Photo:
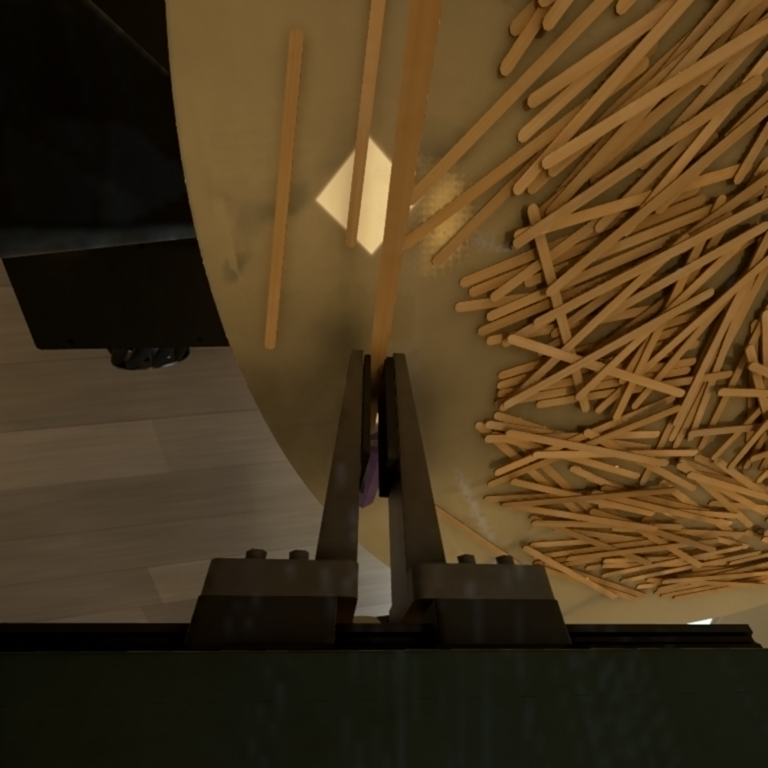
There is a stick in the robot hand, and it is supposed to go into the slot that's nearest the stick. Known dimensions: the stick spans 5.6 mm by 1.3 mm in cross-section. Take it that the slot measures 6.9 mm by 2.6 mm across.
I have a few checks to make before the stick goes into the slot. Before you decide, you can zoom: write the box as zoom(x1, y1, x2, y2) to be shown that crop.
zoom(310, 390, 410, 490)
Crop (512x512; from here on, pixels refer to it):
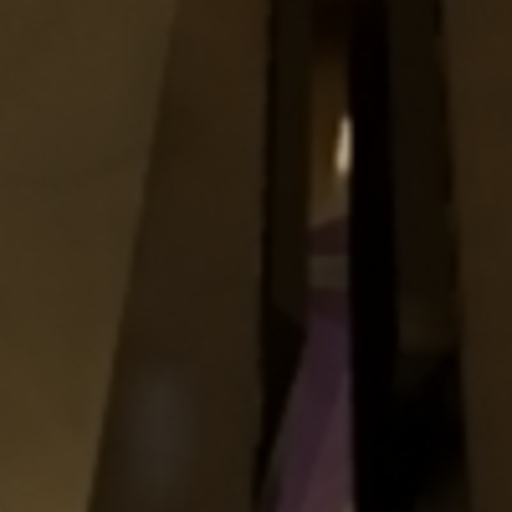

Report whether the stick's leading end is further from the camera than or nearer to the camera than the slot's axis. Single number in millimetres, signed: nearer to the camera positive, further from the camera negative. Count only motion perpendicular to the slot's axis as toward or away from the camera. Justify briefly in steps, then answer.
Leading end at [297, 202], slot at [352, 273]
Gap along the axis ≈ 11.0 mm
Pushed straight in, it lands at [277, 279]
Its miss has a component of 27.2 px nearer to the camera
Scale that way ≈ 9.44 px/mm
Offset = 27.2 / 9.44 = 2.9 mm
Final answer: 2.9

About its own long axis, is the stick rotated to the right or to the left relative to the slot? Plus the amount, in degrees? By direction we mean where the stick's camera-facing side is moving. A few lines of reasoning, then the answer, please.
Across its leading end, its midline runs from [270, 196] to [324, 208]
Matched to the slot, that would run from [269, 201] to [324, 202]
So it's rolled about 15° to the left
Final answer: 15° left

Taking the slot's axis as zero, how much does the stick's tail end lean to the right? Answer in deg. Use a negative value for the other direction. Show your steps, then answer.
Leading end at [297, 202]
20 mm back along its center line: [320, 36]
If it were straight, that would be at [340, 37]
The difference has a component of 19.6 px to the left
At about 13.49 px/mm, that's 19.6 / 13.49 = 1.5 mm
Its tail end leans asin(1.5 / 20) = 4° that way, so its leading end points to the right
Final answer: -4

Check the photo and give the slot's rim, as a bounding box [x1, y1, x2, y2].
[312, 258, 392, 287]

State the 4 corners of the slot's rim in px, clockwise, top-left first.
[312, 258], [390, 262], [392, 287], [313, 283]

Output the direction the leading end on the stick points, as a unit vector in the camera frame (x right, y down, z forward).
[-0.12, 0.70, 0.70]

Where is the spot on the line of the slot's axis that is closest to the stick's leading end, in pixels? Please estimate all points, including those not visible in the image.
[376, 196]

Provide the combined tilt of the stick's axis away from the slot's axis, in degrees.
4
